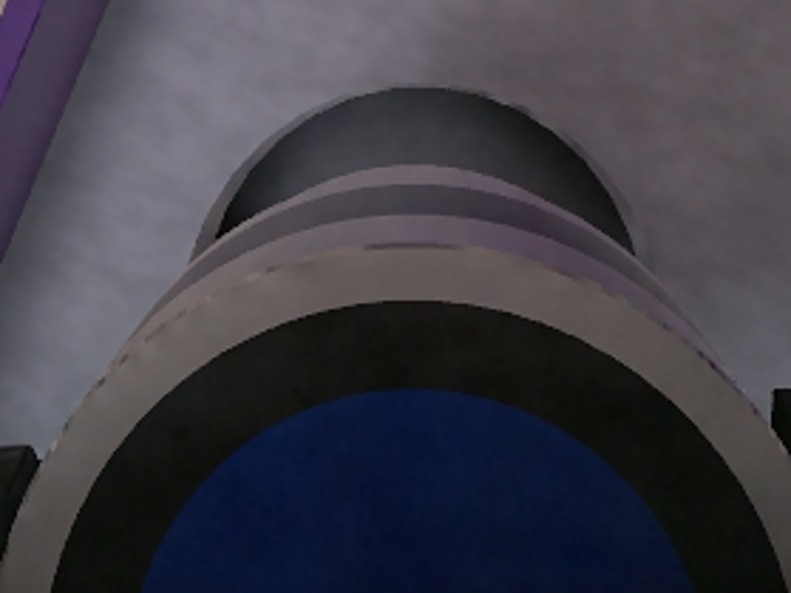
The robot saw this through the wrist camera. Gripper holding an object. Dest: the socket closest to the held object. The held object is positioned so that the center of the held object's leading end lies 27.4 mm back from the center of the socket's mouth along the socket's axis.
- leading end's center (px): (417, 417)
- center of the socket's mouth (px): (420, 327)
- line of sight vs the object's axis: 19.4°
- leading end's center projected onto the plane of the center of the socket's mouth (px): (419, 367)
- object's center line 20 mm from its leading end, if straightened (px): (414, 470)

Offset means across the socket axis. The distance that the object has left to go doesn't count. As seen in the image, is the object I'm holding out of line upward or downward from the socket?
downward

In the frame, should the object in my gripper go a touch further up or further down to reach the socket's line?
up

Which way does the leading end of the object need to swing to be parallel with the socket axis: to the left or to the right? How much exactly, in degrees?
0.6° right

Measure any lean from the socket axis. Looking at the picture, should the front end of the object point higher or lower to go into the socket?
lower
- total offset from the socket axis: 4.5 mm
